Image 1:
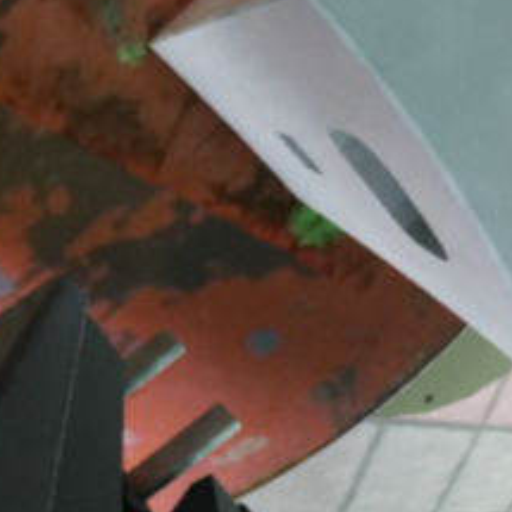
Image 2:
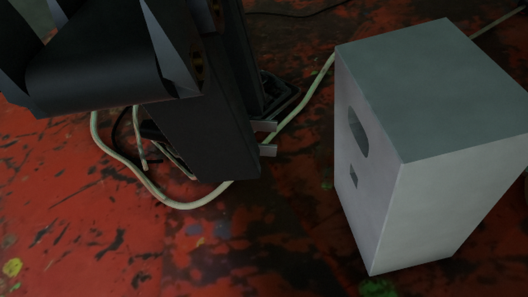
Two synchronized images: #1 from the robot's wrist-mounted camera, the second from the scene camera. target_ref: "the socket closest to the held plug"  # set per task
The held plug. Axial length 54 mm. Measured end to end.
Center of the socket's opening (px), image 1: [389, 195]
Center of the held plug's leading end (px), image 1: [204, 377]
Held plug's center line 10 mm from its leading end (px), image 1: [140, 427]
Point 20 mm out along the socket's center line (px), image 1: [280, 301]
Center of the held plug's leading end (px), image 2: [276, 138]
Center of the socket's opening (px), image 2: [357, 131]
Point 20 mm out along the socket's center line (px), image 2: [310, 143]
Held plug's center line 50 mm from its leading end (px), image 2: [152, 129]
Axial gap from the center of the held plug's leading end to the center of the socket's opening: 33 mm
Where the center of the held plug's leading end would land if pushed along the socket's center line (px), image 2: [356, 118]
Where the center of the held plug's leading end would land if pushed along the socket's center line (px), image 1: [399, 190]
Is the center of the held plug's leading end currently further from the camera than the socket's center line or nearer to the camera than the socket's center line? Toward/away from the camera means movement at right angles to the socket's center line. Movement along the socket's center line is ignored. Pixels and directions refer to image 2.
Nearer
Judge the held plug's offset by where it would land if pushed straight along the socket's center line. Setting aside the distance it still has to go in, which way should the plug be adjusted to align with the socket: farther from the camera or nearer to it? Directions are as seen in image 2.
Farther
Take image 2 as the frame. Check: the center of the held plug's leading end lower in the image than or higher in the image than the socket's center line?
Higher
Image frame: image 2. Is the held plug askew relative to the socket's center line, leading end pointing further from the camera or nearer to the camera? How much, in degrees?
Further, 3°
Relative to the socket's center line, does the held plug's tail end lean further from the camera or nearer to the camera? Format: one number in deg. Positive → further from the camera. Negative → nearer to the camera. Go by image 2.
-3
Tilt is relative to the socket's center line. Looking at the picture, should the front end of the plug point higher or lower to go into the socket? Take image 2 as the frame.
higher
